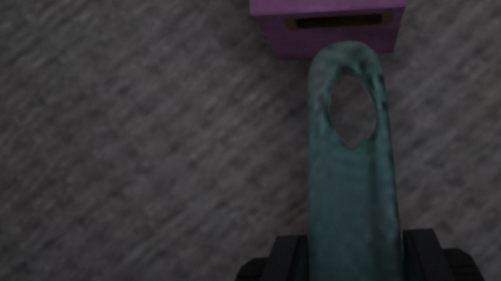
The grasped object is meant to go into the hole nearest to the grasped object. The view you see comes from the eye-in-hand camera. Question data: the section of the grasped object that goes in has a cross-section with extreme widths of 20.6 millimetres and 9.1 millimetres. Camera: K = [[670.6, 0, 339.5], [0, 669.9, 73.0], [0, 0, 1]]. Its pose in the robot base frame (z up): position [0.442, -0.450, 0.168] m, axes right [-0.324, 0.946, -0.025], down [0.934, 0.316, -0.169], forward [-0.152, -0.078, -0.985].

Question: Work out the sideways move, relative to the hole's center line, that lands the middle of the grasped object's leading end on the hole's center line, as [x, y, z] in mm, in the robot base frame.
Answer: [0.5, -1.1, 2.5]
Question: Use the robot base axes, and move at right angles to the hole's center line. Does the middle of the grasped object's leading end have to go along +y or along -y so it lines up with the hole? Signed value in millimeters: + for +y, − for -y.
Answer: -1.1
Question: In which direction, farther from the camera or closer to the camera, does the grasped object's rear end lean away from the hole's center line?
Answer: Closer
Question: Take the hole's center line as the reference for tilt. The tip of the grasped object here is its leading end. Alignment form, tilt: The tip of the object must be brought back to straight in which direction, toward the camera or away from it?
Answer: The tip must be brought back 5° toward the camera.
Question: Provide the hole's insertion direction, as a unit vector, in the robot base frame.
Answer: [-0.93, -0.38, 0.00]
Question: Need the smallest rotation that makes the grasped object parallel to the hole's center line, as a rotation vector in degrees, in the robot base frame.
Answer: [-2, 5, 0]
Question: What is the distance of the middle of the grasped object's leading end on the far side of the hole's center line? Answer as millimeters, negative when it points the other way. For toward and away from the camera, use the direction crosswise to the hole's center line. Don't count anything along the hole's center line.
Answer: +2.5
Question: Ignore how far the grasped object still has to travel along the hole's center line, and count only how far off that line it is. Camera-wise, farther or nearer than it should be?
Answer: Farther
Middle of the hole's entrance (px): (339, 21)
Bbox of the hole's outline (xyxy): [294, 13, 382, 28]
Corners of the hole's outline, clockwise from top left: (294, 19), (382, 13), (381, 23), (297, 28)
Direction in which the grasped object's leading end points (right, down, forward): [-0.05, -0.96, 0.26]
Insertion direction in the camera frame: [-0.05, -0.98, 0.17]
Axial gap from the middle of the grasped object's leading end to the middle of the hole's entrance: 5.5 mm
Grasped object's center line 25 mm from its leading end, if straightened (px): (351, 143)
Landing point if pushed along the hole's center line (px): (344, 23)
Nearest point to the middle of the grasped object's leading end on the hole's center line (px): (340, 42)
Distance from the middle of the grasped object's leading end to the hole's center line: 2.8 mm
